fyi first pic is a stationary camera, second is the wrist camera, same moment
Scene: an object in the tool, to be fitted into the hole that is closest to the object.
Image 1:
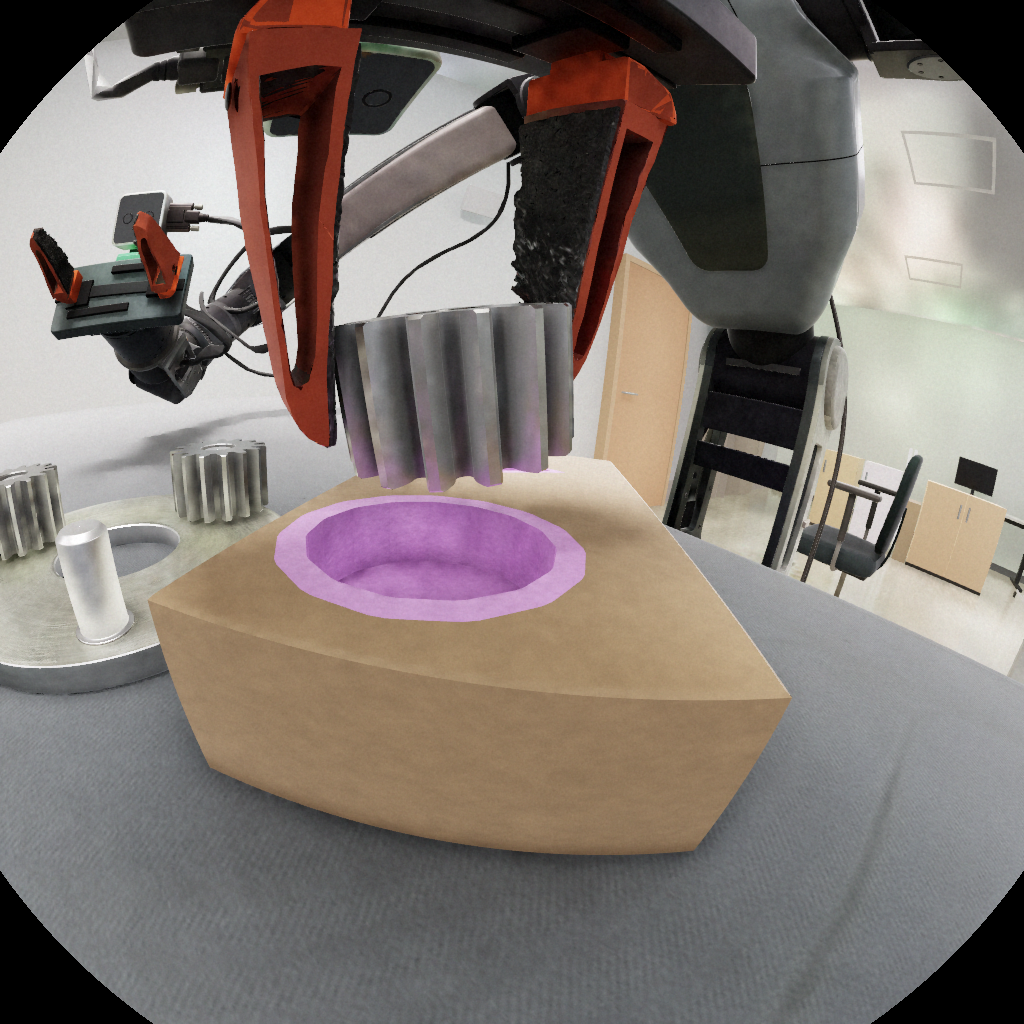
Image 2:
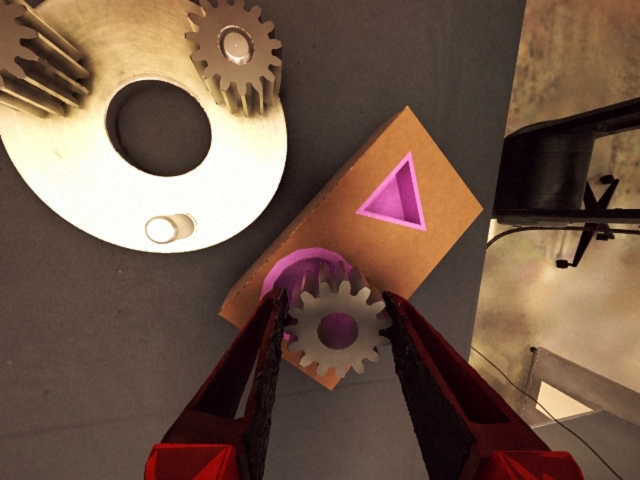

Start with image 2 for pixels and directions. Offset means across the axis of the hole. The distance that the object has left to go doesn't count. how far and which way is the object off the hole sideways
7.8 mm right
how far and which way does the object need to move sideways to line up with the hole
7.8 mm left
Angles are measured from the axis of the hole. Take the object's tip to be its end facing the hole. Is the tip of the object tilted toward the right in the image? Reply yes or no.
yes
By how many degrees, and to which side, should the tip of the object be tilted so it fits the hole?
14° to the left
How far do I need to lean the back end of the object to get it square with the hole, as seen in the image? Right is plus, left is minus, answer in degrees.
14°
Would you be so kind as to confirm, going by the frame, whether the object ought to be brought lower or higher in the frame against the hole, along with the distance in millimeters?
Lower, 3.8 mm
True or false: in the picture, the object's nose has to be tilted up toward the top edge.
False
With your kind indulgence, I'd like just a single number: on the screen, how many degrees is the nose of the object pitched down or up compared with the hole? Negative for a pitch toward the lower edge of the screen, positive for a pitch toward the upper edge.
+3°
